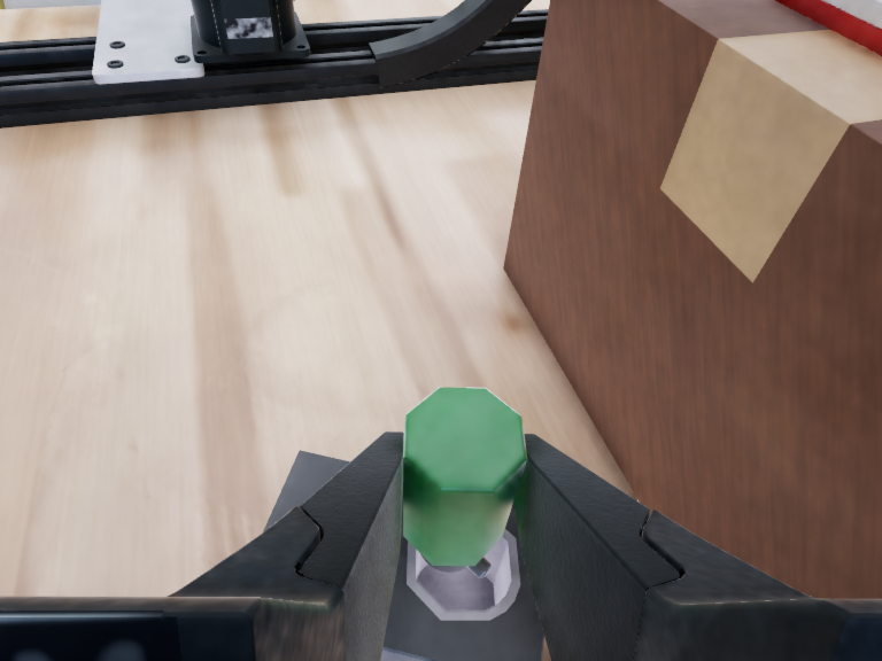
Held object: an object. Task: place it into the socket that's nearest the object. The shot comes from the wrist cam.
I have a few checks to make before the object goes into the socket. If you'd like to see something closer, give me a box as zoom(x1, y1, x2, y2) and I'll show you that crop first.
zoom(330, 361, 630, 661)
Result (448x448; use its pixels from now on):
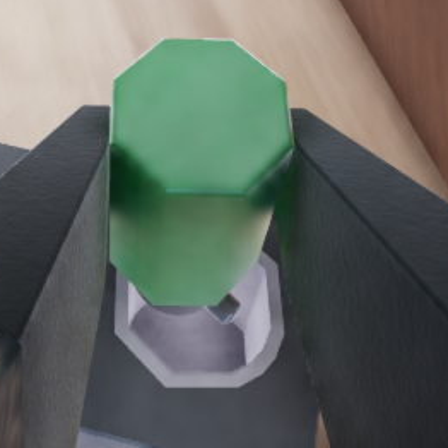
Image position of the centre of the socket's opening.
(198, 297)
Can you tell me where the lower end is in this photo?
(176, 272)
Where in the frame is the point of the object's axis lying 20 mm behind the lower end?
(185, 214)
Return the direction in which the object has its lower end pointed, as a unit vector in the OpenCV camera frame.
[-0.05, 0.66, 0.75]
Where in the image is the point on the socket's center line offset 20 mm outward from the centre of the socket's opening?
(210, 239)
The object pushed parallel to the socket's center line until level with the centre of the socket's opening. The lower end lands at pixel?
(176, 273)
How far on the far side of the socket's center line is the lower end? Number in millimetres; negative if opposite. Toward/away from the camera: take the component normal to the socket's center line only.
+2.8
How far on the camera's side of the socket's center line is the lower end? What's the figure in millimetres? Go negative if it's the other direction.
-2.8
